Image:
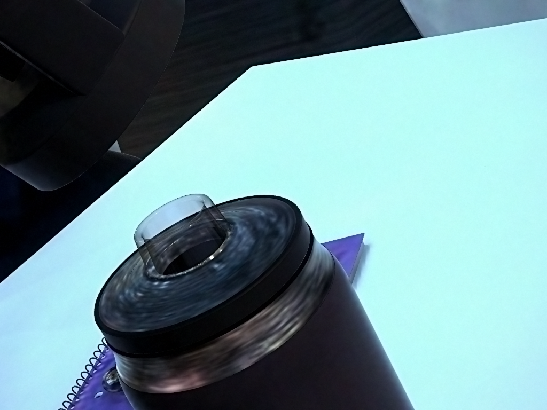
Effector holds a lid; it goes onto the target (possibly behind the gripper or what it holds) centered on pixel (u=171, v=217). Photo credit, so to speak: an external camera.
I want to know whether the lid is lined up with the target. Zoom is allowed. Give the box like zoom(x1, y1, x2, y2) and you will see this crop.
zoom(0, 40, 330, 370)
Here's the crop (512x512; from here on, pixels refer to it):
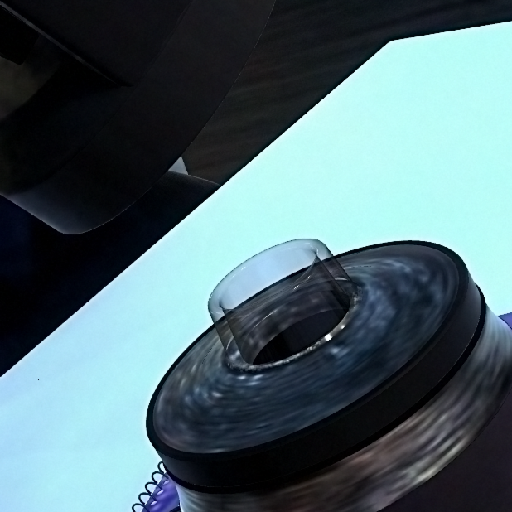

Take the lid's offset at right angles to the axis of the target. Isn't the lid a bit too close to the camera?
No

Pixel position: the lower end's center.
(163, 71)

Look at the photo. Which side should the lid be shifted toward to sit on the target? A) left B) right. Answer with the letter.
A

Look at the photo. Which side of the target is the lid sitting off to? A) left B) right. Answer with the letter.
B

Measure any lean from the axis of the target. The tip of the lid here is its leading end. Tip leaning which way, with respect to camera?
Away from the camera.

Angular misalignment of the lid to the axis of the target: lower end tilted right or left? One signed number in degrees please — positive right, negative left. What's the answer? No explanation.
24.8

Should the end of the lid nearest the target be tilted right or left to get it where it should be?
left

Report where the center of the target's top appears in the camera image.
(265, 274)

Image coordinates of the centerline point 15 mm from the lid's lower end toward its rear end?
(102, 29)

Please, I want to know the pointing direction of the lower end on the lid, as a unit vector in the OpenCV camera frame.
[0.72, 0.50, 0.49]

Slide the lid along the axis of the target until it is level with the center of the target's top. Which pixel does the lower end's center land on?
(273, 265)
